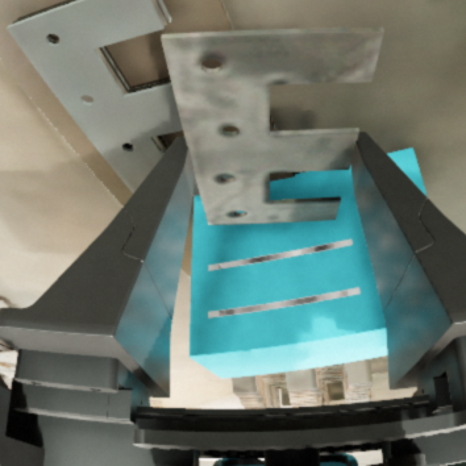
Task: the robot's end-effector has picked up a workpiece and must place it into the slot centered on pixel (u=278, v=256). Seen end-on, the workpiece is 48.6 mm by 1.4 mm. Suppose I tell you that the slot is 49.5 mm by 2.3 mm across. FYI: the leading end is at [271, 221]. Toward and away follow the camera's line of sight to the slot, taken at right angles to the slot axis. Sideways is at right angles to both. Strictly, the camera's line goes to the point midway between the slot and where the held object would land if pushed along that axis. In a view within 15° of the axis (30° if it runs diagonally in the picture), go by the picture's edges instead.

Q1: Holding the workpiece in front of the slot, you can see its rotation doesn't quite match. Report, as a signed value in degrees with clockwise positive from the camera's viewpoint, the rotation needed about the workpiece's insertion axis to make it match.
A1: -2 degrees
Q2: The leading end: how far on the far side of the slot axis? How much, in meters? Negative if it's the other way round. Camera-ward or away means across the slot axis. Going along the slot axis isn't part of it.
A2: +0.0082
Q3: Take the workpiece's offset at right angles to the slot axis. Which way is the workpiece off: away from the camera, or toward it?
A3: away
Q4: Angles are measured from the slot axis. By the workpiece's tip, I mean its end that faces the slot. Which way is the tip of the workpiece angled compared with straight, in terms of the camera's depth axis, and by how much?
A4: Away from the camera, 14°
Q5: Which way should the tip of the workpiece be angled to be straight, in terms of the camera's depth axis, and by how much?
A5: Toward the camera, 14°
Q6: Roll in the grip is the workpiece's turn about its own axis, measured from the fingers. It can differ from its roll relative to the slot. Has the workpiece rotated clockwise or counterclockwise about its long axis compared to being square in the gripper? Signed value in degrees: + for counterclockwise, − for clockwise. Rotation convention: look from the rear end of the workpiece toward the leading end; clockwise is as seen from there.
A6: +1
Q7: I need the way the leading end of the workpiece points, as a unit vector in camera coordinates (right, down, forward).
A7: [0.00, 0.57, 0.82]
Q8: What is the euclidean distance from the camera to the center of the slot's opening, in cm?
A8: 20.3 cm
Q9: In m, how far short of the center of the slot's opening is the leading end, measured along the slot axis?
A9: 0.0112 m
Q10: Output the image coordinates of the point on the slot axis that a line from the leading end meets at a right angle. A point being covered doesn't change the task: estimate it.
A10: [270, 243]
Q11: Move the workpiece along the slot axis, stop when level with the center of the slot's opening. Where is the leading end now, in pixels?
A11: [279, 235]
